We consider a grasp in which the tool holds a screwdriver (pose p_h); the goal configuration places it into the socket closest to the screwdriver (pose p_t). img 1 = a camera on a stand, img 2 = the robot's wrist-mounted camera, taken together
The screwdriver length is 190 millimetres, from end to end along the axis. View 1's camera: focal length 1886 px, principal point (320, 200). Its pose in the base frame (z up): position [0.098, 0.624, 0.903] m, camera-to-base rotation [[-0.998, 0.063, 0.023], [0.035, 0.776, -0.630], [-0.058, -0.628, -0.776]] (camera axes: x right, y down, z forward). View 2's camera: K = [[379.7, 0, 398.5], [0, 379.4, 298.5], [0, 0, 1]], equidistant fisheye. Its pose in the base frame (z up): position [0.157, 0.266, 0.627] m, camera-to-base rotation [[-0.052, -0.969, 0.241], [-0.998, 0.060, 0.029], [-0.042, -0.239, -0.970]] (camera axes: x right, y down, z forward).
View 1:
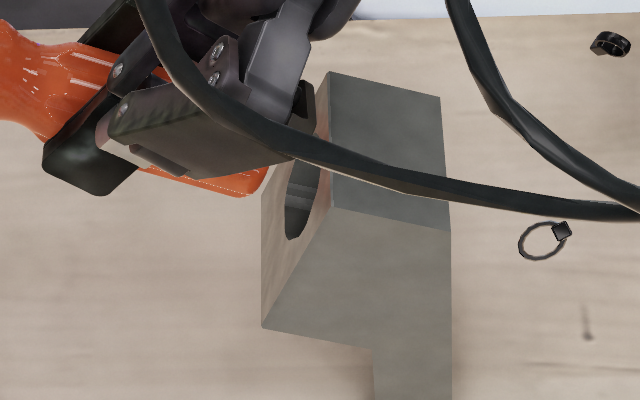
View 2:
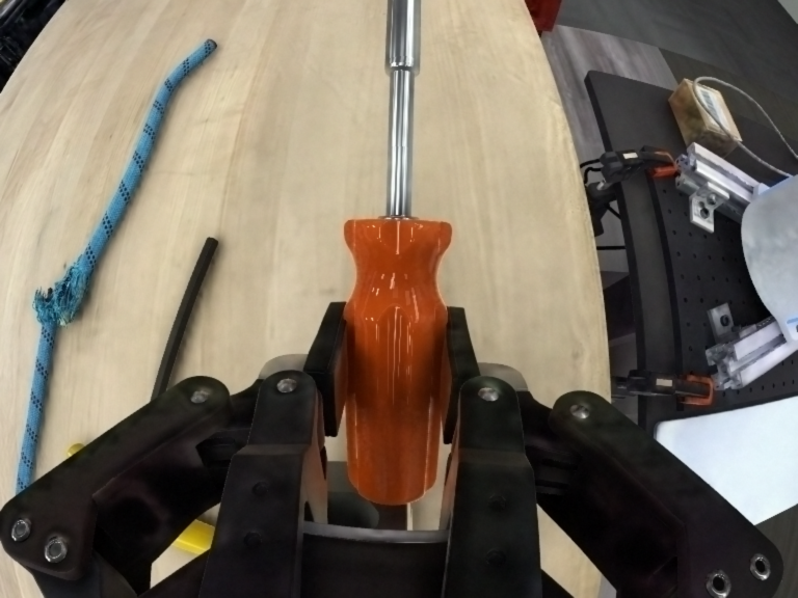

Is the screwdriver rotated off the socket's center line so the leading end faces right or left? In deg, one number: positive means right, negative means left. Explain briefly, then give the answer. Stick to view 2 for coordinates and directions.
Leading end at (392, 483)
50 mm back along its center line: (395, 345)
If it were straight, that would be at (382, 344)
The difference has a component of 12.2 px right
At about 3.43 px/mm, that's 12.2 / 3.43 = 3.6 mm
Its back end leans asin(3.6 / 50) = 4° that way, so its leading end points left
Final answer: -4
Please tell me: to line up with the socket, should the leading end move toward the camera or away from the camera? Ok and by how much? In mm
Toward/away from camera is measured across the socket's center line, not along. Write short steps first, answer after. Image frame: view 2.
View 2: leading end at (392, 483), socket at (332, 517)
View 1: leading end at (265, 152), socket at (302, 186)
Let g be the gap along the axis, d the offset away from view 2's camera, and s the offset to the right in view 2
s ≈ 21.2 mm
In view 2 it looks 8.4 mm out along the axis: 0.75 g + 0.66 d - 0.07 s = 8.4
In view 1 it looks -7.2 mm across the axis (down is positive): 0.79 d - 0.62 s = -7.2
Solving: g = 6.6 mm, d = 7.5 mm
Final answer: Toward, 7.5 mm
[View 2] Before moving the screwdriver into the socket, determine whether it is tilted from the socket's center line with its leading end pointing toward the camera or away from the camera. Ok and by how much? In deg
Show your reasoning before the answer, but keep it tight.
Leading end at (392, 483)
50 mm back along its center line: (395, 345)
If it were straight, that would be at (382, 344)
The difference has a component of 1.7 px toward the camera
At about 1.04 px/mm, that's 1.7 / 1.04 = 1.6 mm
Its back end leans asin(1.6 / 50) = 2° that way, so its leading end points away from the camera
Final answer: Away, 2°
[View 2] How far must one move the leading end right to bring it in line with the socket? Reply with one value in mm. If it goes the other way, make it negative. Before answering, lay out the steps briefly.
Leading end at (392, 483), socket at (332, 517)
Gap along the axis ≈ 6.6 mm
Pushed straight in, it lands at (393, 497)
Its miss has a component of 62.9 px right
Scale that way ≈ 2.96 px/mm
Offset = 62.9 / 2.96 = 21.2 mm
Final answer: -21.2
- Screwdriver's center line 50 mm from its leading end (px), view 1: (96, 102)
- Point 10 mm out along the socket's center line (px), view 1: (267, 179)
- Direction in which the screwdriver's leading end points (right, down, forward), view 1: [0.93, 0.27, 0.24]
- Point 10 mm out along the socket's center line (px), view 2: (328, 495)
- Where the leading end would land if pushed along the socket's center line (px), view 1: (287, 157)
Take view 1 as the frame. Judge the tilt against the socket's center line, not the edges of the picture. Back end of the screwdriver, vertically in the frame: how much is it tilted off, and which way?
4°, up
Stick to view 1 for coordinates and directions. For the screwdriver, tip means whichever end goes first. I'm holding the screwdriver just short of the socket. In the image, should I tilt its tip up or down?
Up
